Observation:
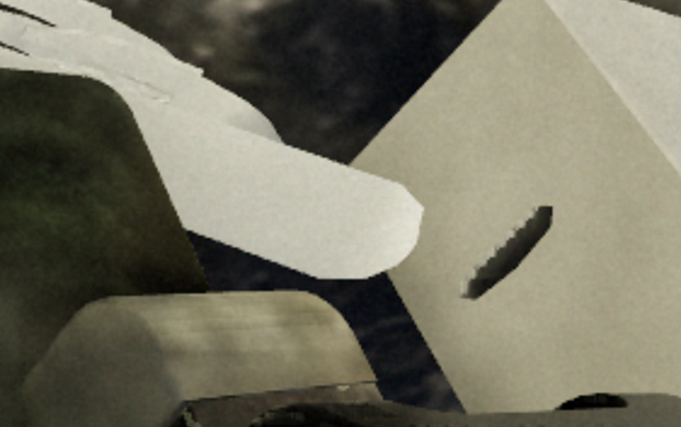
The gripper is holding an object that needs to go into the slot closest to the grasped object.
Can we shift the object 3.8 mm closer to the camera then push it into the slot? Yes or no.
No. That move goes the wrong way. Tilt the object's back end 12° down in the image and 17° closer to the camera, pivoting on its leading end. Move the object 3.8 mm farther from the camera. Then slide it straight in.
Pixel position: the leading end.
[406, 248]
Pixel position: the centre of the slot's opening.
[507, 255]
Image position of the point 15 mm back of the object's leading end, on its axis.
[267, 202]
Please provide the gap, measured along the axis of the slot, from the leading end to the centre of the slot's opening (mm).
21.3
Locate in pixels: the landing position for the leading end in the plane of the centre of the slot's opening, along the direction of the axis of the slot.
[538, 257]
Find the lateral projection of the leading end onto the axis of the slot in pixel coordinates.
[374, 245]
